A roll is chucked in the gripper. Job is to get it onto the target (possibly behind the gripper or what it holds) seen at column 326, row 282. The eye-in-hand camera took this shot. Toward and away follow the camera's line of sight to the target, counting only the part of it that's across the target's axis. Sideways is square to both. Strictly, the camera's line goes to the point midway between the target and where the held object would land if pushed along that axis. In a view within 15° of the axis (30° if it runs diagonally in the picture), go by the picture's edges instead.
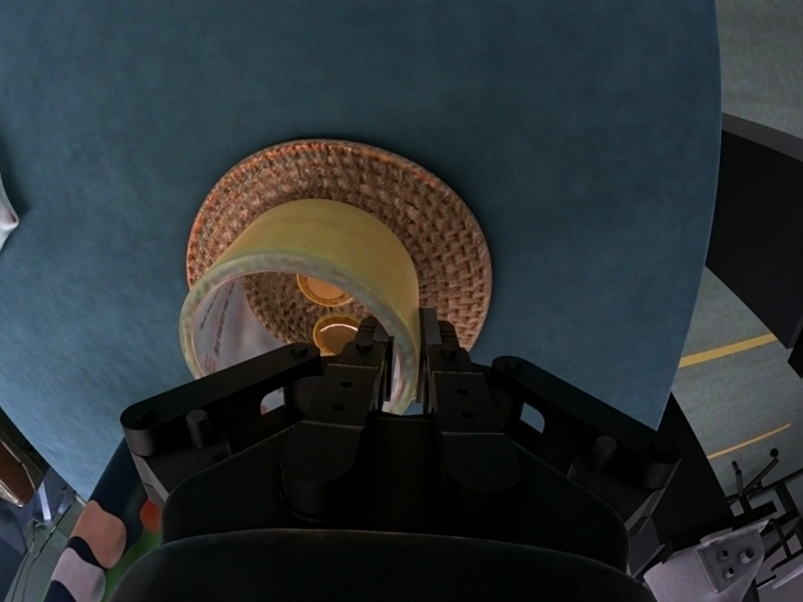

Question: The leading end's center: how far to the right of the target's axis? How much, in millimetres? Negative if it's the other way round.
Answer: -0.7

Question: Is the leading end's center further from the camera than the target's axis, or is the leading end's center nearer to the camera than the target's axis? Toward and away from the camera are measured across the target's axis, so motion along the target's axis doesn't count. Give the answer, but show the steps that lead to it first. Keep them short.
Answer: Leading end at (321, 292), target at (326, 282)
Gap along the axis ≈ 1.7 mm
Pushed straight on, it lands at (321, 290)
Its miss has a component of 9.0 px further from the camera
Scale that way ≈ 1.82 px/mm
Offset = 9.0 / 1.82 = 4.9 mm
Final answer: Further
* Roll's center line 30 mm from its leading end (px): (305, 330)
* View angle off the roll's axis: 34 degrees
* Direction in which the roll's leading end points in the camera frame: [0.04, -0.53, 0.85]
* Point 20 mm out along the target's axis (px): (316, 306)
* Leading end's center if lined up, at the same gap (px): (325, 284)
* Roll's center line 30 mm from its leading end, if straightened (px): (305, 331)
